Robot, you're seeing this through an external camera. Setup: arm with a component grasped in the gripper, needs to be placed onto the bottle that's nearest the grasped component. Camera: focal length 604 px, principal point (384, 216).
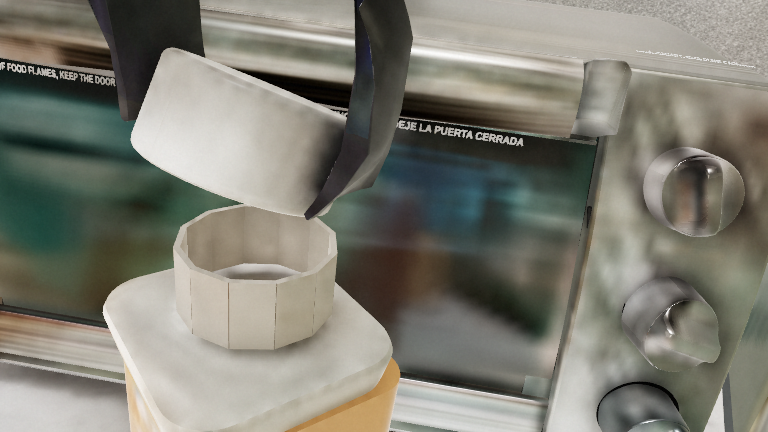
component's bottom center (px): (233, 178)
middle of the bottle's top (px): (257, 239)
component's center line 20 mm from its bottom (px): (267, 88)
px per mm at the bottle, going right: 4.4
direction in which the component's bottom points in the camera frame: [-0.38, 0.91, 0.16]
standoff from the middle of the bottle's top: 17.1 mm
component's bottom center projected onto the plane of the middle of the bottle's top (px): (233, 248)
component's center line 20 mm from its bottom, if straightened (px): (233, 84)
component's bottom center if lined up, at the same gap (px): (259, 171)

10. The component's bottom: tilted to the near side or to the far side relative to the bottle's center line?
near side

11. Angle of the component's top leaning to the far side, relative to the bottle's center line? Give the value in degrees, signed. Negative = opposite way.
13

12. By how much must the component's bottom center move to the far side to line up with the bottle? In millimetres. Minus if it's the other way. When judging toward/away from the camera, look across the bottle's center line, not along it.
3.9

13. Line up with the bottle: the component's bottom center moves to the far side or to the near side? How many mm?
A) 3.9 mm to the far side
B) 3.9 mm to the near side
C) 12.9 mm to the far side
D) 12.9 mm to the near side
A

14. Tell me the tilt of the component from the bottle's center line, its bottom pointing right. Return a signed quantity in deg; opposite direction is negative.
-19

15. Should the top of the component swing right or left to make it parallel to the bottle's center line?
left
